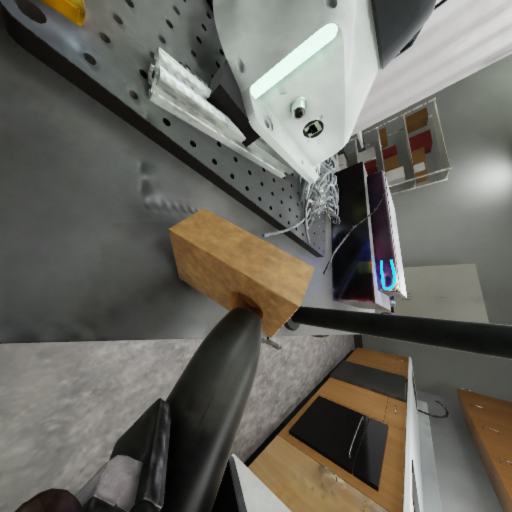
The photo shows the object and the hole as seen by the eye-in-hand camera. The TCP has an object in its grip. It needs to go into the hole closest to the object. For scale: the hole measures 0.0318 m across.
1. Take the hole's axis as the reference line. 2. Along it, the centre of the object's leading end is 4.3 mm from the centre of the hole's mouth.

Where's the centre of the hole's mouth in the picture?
[244, 306]
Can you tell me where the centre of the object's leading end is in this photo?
[247, 316]
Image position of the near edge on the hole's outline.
[249, 297]
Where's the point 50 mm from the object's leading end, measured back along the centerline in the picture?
[209, 397]
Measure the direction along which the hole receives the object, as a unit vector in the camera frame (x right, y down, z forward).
[0.47, -0.59, 0.66]
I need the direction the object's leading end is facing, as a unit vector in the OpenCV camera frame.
[0.36, -0.62, 0.69]
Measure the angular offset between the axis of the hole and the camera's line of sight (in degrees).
65°
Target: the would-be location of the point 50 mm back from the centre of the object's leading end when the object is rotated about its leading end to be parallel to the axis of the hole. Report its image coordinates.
[200, 391]
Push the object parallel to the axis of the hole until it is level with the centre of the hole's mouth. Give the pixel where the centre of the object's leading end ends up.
[250, 311]
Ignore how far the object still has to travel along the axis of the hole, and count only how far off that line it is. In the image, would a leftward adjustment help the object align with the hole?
Yes
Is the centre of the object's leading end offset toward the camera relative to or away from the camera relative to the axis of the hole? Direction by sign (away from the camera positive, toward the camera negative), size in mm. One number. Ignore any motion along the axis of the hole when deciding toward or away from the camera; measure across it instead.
+1.8
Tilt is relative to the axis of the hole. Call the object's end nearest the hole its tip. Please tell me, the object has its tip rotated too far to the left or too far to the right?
Too far to the left.
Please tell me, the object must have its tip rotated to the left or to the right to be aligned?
To the right.
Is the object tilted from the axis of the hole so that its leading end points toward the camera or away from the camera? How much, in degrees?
away, 2°
